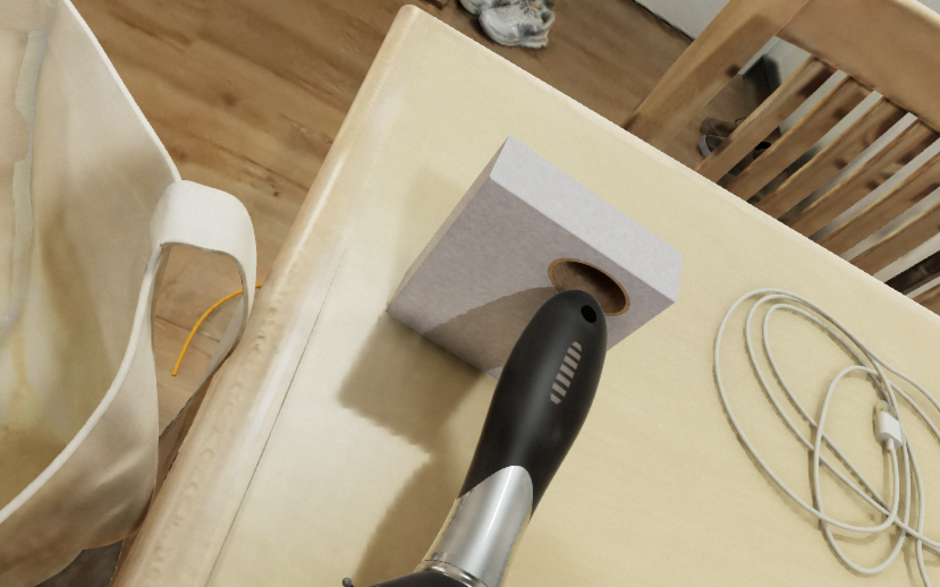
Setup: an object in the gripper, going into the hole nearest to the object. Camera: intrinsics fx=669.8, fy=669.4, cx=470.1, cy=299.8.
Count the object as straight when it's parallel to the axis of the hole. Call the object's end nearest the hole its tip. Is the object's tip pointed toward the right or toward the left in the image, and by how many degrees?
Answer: Toward the right, 6°
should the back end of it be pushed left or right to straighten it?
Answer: right
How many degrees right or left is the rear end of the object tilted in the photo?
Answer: 6° left.
